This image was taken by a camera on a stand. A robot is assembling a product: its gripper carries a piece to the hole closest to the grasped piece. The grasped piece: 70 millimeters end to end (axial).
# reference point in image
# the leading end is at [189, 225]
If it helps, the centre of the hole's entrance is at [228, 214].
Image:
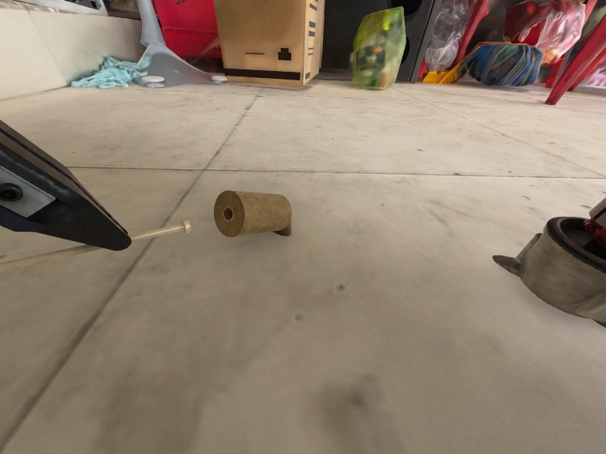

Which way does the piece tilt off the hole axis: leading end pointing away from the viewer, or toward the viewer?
Toward
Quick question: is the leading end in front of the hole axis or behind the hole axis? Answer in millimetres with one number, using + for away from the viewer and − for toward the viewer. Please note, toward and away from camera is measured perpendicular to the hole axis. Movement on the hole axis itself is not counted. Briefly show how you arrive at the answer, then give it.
Leading end at [189, 225], hole at [228, 214]
Gap along the axis ≈ 22.9 mm
Pushed straight in, it lands at [222, 222]
Its miss has a component of 6.2 px away from the viewer
Scale that way ≈ 0.97 px/mm
Offset = 6.2 / 0.97 = 6.4 mm
Final answer: 6.4
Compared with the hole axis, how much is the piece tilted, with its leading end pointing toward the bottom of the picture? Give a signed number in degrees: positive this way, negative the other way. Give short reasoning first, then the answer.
Leading end at [189, 225]
50 mm back along its center line: [65, 253]
If it were straight, that would be at [63, 235]
The difference has a component of 19.6 px toward the bottom of the picture
At about 2.45 px/mm, that's 19.6 / 2.45 = 8.0 mm
Its rear end leans asin(8.0 / 50) = 9° that way, so its leading end points toward the top of the picture
Final answer: -9
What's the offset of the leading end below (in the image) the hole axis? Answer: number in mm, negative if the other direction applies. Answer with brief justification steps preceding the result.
Leading end at [189, 225], hole at [228, 214]
Gap along the axis ≈ 22.9 mm
Pushed straight in, it lands at [222, 222]
Its miss has a component of 8.5 px toward the bottom of the picture
Scale that way ≈ 1.49 px/mm
Offset = 8.5 / 1.49 = 5.7 mm
Final answer: 5.7
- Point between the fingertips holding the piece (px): [129, 245]
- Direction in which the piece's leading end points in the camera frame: [0.69, -0.24, 0.68]
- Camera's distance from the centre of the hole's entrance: 14.9 cm
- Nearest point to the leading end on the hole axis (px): [194, 215]
